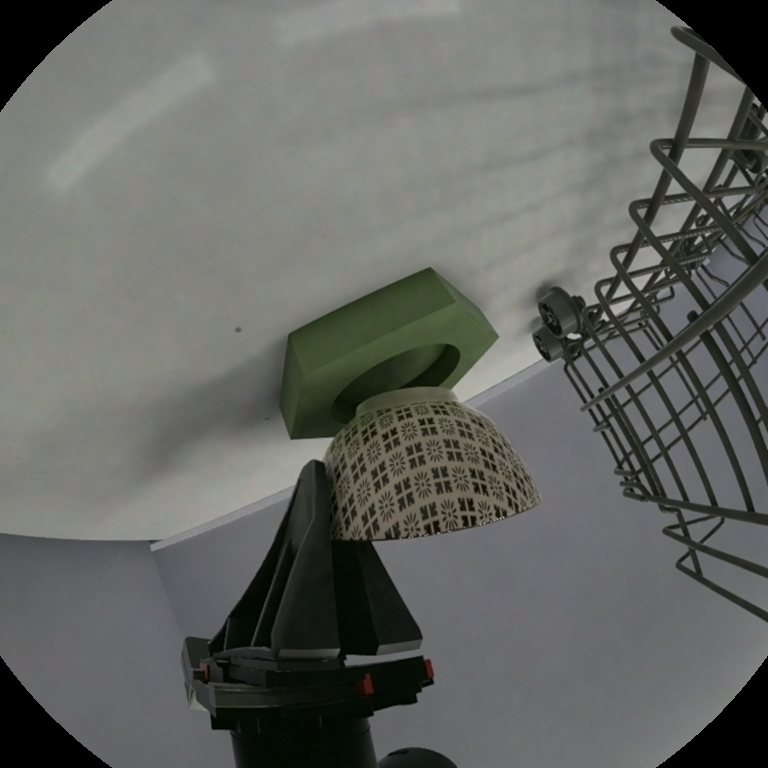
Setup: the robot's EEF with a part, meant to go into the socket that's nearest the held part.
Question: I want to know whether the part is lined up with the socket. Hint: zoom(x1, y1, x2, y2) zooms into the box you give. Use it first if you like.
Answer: zoom(250, 280, 520, 550)
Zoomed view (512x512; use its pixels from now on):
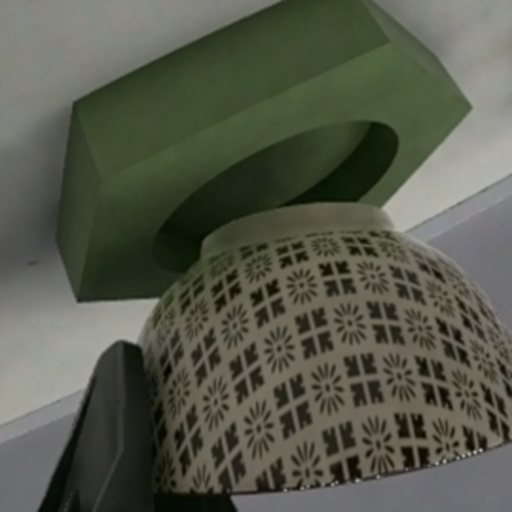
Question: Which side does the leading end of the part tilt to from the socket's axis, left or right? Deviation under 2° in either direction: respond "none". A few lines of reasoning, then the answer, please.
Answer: Leading end at [297, 233]
50 mm back along its center line: [322, 413]
If it were straight, that would be at [380, 395]
The difference has a component of 59.7 px left
At about 3.81 px/mm, that's 59.7 / 3.81 = 15.7 mm
Its back end leans asin(15.7 / 50) = 18° that way, so its leading end points right
=> Right
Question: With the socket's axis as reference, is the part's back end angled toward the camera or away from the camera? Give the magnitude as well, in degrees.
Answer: Away, 1°
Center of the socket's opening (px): [280, 206]
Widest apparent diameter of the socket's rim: 273 px
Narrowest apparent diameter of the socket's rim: 98 px
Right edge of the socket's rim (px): [399, 143]
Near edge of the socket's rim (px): [252, 153]
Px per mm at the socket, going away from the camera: 1.2
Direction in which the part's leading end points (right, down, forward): [-0.12, -0.94, 0.33]
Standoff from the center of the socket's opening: 9.6 mm
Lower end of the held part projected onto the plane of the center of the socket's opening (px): [282, 205]
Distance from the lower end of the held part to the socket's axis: 0.7 mm
